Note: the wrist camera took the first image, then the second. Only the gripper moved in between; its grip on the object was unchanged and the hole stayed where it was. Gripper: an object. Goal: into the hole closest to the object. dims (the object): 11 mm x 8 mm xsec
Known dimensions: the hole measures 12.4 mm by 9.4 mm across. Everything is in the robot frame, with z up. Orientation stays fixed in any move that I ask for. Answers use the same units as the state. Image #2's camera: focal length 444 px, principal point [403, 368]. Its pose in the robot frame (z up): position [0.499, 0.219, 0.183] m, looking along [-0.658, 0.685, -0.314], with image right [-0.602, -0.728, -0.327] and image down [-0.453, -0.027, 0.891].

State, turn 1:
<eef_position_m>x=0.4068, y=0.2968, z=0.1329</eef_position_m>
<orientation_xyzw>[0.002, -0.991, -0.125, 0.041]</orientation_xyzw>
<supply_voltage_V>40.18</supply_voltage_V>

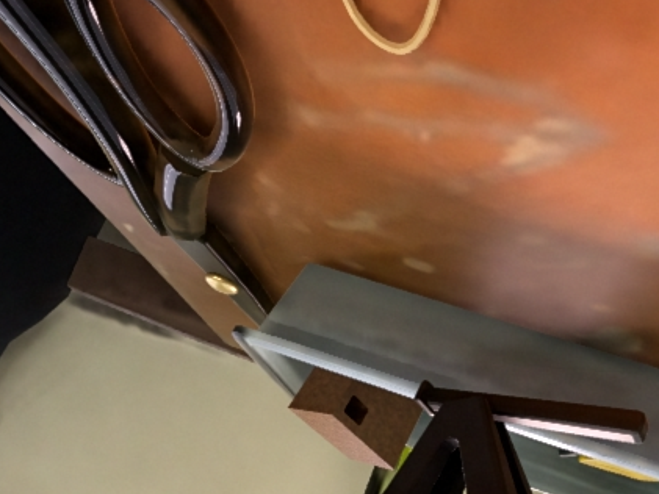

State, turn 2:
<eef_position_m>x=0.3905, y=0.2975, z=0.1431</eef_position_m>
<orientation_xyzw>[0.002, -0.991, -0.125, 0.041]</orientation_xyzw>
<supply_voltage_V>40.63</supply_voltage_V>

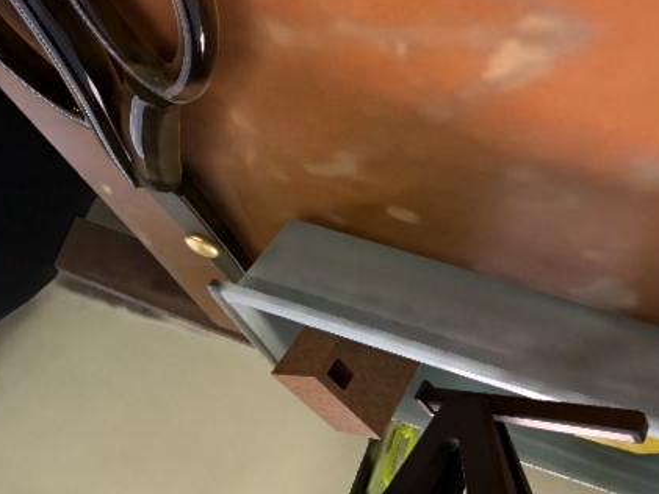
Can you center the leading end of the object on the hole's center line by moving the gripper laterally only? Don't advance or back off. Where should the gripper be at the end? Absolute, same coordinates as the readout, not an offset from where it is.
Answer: x=0.3865, y=0.2975, z=0.1345
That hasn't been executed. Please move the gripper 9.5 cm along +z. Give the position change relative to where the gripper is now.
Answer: x=0.0000, y=0.0000, z=0.0950
